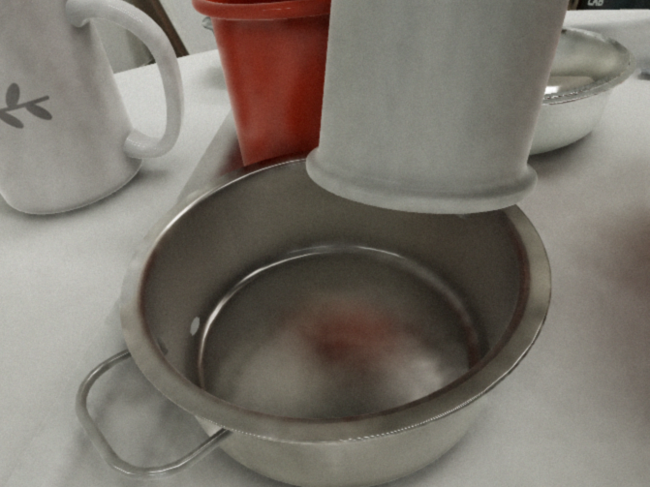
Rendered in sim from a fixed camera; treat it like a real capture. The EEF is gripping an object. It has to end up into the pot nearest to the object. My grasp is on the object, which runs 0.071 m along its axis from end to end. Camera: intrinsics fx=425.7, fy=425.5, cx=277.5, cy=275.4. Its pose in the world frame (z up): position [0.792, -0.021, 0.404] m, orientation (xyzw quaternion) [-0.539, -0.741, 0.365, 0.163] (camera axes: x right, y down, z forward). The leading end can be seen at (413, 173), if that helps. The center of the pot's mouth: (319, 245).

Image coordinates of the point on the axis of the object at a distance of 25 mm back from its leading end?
(435, 42)

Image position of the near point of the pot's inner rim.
(302, 420)

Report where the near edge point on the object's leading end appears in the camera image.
(431, 215)

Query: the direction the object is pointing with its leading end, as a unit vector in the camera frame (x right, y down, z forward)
[0.00, 0.85, 0.52]

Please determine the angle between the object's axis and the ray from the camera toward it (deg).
73°

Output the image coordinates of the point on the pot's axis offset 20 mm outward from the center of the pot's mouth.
(311, 173)

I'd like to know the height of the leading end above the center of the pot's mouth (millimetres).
15.7 mm

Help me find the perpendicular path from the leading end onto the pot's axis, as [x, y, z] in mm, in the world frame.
[9.6, -19.7, 0.0]

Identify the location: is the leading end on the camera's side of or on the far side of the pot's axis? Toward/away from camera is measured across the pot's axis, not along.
Far side

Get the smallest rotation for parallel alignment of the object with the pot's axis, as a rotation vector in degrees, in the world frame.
[3, 15, 0]

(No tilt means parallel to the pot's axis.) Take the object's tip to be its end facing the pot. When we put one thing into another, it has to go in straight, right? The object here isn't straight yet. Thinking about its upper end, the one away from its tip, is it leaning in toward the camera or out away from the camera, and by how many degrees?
Out away from the camera, 13 degrees.

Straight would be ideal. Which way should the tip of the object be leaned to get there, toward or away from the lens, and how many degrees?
Away from the lens, 13°

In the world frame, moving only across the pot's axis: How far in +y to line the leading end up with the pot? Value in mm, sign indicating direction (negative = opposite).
-19.7

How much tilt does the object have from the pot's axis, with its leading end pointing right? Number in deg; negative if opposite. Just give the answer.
-7

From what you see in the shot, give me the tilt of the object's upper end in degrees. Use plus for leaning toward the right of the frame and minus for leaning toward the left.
7°

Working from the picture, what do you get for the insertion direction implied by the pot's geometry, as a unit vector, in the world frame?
[0.00, 0.00, -1.00]

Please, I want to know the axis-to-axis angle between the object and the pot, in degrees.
15°
